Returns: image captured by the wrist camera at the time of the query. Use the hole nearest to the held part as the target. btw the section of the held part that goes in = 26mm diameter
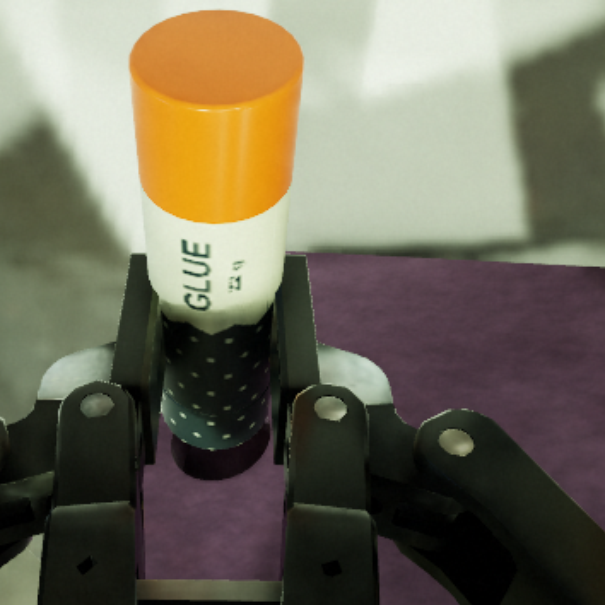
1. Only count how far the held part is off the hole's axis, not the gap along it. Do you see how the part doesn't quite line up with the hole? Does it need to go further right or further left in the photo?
It needs to go further left.
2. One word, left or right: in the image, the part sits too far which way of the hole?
right
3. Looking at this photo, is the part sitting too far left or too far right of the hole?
It's sitting too far right.
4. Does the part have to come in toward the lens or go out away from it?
out
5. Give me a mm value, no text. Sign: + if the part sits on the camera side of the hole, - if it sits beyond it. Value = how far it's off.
7.2
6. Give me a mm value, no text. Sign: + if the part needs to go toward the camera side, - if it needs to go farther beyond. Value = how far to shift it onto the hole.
-7.2
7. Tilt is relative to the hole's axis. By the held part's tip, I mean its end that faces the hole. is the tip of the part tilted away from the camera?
yes
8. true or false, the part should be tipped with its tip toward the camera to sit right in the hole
true
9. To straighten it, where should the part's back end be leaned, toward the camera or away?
It should be leaned away from the camera.
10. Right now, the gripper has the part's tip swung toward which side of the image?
Left
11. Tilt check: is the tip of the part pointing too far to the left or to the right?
left
